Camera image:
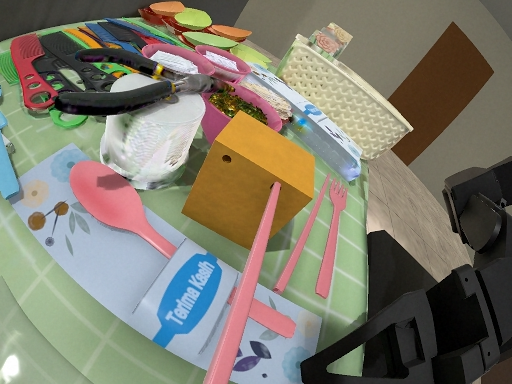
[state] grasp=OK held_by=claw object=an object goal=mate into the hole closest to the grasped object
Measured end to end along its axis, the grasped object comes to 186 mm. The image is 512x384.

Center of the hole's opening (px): x=275, y=188
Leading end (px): x=277, y=184
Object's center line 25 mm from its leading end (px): x=266, y=220
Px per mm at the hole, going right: 2.0
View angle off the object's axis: 37°
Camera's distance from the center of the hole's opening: 11.3 cm
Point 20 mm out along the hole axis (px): x=268, y=216
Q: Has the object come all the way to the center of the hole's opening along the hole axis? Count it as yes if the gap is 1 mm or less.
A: Yes
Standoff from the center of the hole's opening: 0 mm
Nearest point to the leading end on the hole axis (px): x=275, y=188
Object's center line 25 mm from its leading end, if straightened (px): x=268, y=221
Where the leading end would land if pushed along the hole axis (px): x=277, y=184
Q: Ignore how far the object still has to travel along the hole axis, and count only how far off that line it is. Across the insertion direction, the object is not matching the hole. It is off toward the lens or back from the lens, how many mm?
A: Toward the lens, 3 mm.
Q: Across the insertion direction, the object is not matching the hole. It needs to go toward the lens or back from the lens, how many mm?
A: Back from the lens, 3 mm.
